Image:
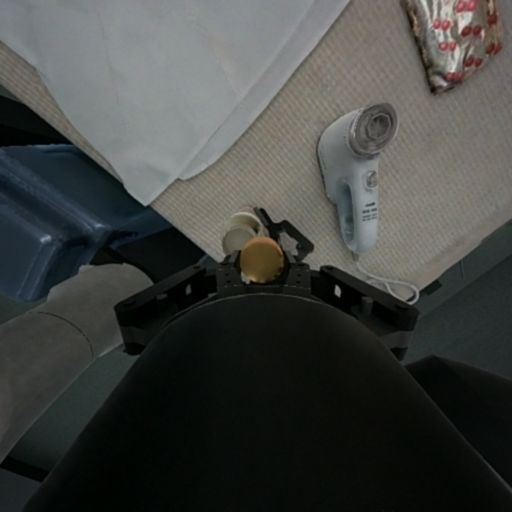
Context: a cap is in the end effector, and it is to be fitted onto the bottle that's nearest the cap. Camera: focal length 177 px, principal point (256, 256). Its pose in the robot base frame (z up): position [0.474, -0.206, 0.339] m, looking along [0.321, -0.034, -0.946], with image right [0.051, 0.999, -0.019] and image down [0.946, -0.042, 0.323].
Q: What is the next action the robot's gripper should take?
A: Shift the cap 24.4 mm left and 5.4 mm toward the camera. Then guide it straight on.
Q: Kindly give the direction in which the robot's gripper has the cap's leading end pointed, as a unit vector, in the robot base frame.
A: [0.01, 0.00, -1.00]
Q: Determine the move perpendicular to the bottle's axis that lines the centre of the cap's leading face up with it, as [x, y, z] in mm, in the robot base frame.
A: [-10.7, -22.6, 0.0]
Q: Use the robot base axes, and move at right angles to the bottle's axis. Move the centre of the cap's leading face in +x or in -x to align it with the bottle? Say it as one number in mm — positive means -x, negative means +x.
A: +10.7
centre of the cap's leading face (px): (261, 256)
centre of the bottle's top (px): (238, 245)
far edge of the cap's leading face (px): (258, 275)
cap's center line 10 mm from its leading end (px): (261, 259)
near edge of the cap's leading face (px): (265, 236)
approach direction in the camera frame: [0.02, -0.32, 0.95]
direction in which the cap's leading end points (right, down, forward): [0.02, -0.31, 0.95]
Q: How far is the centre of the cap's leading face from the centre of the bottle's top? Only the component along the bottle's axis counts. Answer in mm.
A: Can't tell exactly from this far: roughly 0 to 17 mm. A closer look would settle it.
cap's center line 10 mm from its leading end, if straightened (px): (261, 260)
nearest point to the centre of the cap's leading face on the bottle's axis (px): (238, 247)
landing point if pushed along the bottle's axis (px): (261, 254)
